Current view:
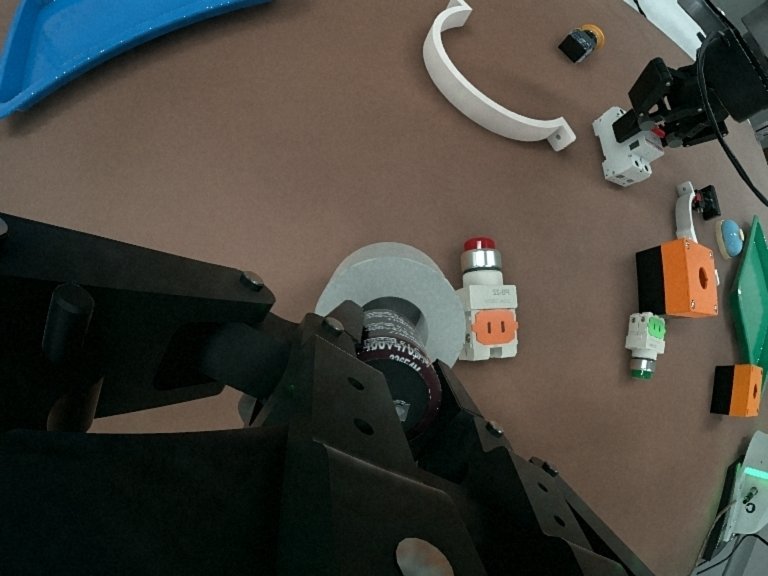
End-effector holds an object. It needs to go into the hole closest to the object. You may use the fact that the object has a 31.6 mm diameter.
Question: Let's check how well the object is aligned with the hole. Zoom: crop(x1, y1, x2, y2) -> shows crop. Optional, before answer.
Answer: crop(250, 260, 430, 440)
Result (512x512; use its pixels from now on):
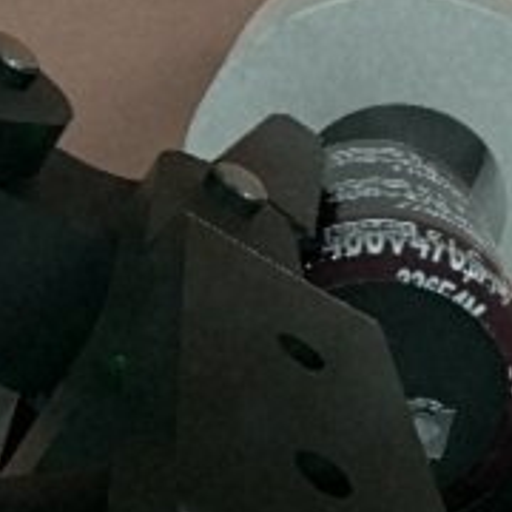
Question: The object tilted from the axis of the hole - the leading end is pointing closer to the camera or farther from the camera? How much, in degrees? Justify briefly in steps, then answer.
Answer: Leading end at (371, 249)
20 mm back along its center line: (374, 301)
If it were straight, that would be at (370, 321)
The difference has a component of 19.0 px closer to the camera
At about 7.29 px/mm, that's 19.0 / 7.29 = 2.6 mm
Its tail end leans asin(2.6 / 20) = 7° that way, so its leading end points farther from the camera
Answer: farther, 7 deg
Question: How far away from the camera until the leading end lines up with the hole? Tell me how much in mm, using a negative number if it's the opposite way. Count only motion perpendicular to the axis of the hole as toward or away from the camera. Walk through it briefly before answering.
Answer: Leading end at (371, 249), hole at (396, 210)
Gap along the axis ≈ 15.1 mm
Pushed straight in, it lands at (372, 206)
Its miss has a component of 4.1 px closer to the camera
Scale that way ≈ 6.03 px/mm
Offset = 4.1 / 6.03 = 0.7 mm
Answer: 0.7
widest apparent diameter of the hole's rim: 222 px
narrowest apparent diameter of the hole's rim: 202 px
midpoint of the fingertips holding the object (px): (377, 281)
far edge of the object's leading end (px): (373, 353)
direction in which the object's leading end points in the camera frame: [-0.02, -0.14, 0.99]
